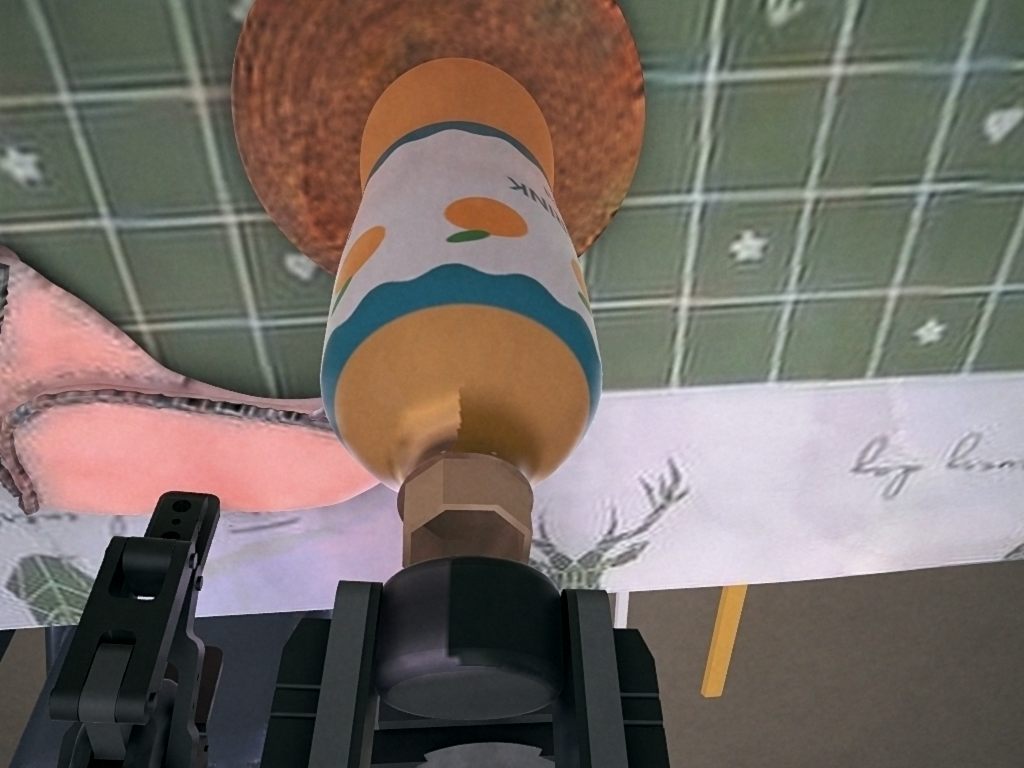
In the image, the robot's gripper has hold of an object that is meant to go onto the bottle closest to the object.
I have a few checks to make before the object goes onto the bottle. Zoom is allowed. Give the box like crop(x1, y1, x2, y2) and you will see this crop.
crop(280, 420, 620, 760)
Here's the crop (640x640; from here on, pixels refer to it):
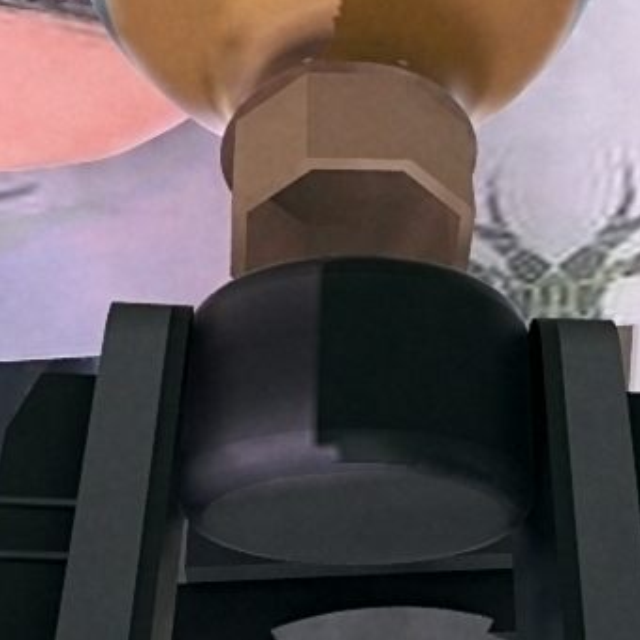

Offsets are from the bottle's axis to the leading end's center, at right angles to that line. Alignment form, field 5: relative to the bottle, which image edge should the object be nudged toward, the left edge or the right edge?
Left edge

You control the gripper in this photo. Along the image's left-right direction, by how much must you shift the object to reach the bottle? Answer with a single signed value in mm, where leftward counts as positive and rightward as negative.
+1 mm

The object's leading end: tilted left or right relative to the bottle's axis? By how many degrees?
right, 2.3°

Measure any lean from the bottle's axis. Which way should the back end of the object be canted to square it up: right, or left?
It should be canted right.

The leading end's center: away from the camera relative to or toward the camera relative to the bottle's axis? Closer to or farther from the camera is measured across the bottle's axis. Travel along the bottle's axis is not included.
toward

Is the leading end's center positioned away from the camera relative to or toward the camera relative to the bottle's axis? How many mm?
toward, 3 mm

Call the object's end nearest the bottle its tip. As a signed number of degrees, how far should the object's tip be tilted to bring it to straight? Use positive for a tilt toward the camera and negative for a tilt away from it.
-15.4°
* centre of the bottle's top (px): (350, 245)
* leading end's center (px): (358, 318)
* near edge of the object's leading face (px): (355, 244)
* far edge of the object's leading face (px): (361, 381)
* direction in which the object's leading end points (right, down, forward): [-0.01, -0.80, 0.61]
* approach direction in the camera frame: [-0.06, -0.61, 0.79]
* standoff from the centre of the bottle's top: 11 mm
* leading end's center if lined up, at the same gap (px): (352, 338)
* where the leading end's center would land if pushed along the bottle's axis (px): (356, 225)
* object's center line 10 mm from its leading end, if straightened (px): (361, 414)
